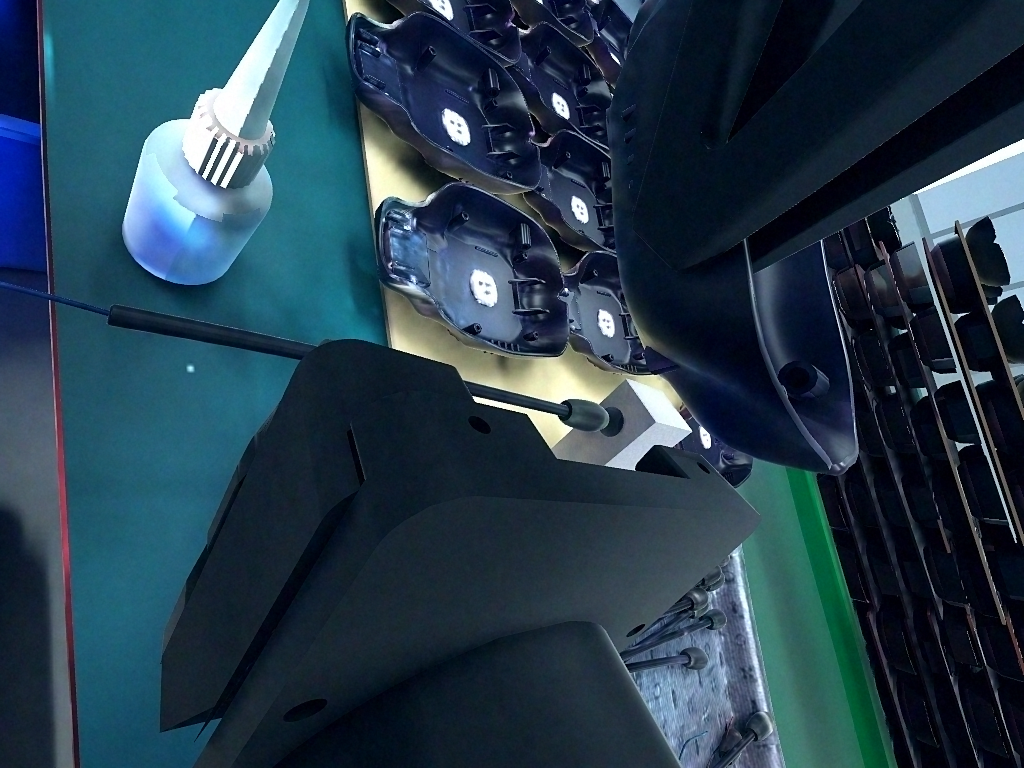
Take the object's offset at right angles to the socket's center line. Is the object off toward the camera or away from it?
toward
